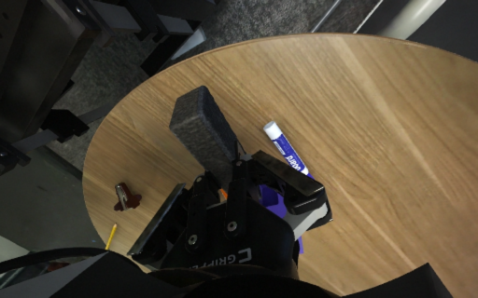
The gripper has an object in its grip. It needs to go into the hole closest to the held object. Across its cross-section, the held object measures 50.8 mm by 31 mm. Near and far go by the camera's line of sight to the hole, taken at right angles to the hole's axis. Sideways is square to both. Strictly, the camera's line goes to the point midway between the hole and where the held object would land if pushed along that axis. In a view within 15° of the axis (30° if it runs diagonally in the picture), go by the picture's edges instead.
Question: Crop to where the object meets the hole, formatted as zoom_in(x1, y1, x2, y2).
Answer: zoom_in(120, 60, 340, 280)
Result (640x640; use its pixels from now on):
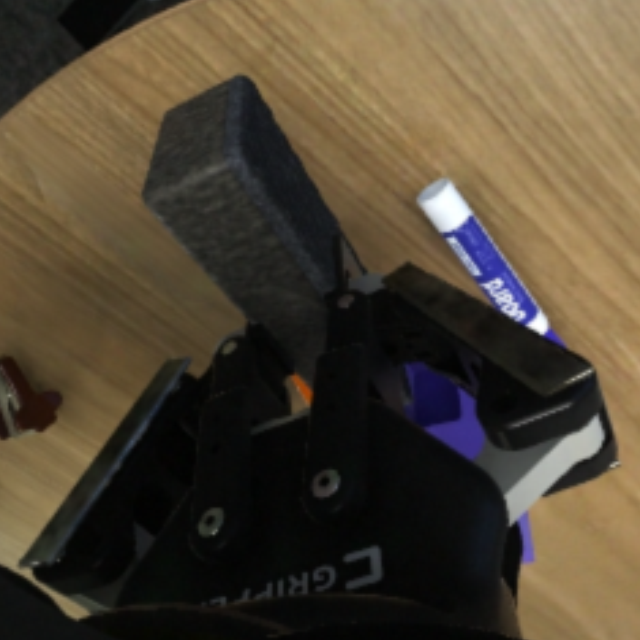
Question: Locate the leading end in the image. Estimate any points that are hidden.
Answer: (370, 367)
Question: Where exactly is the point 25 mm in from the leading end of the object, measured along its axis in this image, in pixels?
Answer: (345, 333)
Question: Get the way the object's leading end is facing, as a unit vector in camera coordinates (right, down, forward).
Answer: [0.41, 0.66, 0.63]
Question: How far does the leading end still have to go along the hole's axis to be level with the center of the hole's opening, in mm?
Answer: 27.6 mm
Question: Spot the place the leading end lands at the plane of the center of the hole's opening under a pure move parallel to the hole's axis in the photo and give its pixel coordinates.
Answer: (394, 398)
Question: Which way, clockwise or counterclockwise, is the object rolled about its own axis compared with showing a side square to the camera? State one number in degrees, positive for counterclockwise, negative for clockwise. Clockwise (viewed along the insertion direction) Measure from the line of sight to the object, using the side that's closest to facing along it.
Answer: -20
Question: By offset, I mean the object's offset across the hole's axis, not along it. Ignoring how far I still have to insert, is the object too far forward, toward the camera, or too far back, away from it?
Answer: It's too far forward.
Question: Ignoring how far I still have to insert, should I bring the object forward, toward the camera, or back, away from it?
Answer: I should bring it back.
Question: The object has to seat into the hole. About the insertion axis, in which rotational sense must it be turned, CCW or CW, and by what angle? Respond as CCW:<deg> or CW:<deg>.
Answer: CW:10
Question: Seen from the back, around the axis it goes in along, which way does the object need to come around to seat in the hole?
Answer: Clockwise
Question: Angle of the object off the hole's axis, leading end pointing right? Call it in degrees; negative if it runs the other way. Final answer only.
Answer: -1
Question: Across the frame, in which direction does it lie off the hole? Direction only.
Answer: left
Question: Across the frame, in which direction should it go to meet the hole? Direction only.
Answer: right
